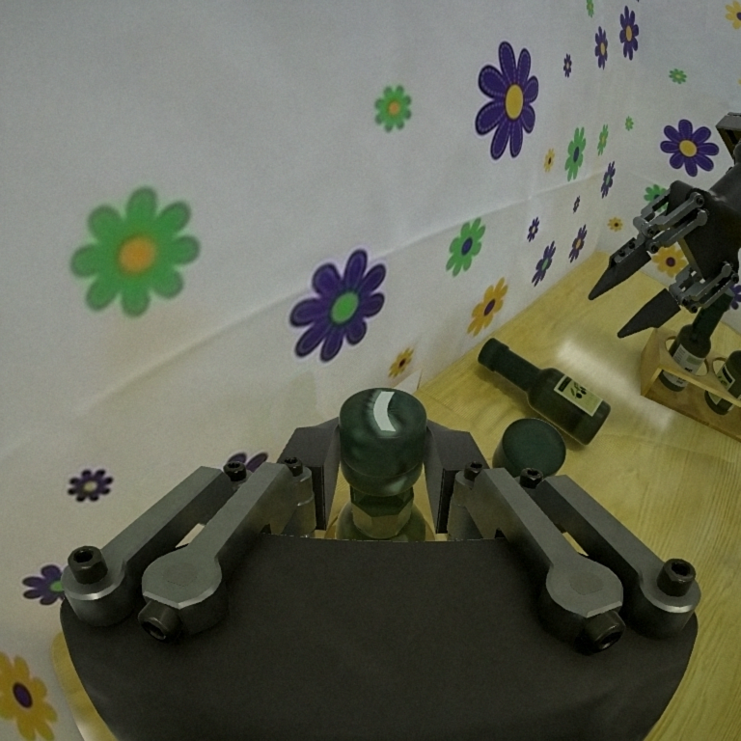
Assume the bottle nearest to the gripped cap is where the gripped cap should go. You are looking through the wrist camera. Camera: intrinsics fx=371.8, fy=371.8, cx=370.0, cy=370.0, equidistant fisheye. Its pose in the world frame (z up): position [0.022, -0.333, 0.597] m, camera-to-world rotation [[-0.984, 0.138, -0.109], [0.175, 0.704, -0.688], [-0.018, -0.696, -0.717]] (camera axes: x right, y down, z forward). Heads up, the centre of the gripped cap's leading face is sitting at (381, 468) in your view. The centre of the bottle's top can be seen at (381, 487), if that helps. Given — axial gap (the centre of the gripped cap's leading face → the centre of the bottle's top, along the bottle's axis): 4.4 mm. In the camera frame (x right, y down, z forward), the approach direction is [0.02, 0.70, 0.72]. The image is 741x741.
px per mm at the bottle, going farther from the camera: 2.3
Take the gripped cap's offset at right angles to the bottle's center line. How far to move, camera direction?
6.3 mm toward the camera.
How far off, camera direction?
6.3 mm too far from the camera.
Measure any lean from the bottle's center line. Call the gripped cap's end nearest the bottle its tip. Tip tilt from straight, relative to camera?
15° toward the camera.
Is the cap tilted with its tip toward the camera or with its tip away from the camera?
It's tilted 15° with its tip toward the camera.
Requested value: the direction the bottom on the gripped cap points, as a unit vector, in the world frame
[0.07, 0.25, -0.97]
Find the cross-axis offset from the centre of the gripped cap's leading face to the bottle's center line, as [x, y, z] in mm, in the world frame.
[1.2, 6.2, 0.0]
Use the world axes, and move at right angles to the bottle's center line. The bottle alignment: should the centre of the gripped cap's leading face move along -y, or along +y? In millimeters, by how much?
+y, 6.2 mm
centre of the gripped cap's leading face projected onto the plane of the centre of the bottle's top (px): (381, 473)
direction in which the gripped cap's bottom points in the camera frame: [-0.01, 0.86, 0.51]
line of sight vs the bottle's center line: 26°
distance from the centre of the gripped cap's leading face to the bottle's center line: 6.3 mm
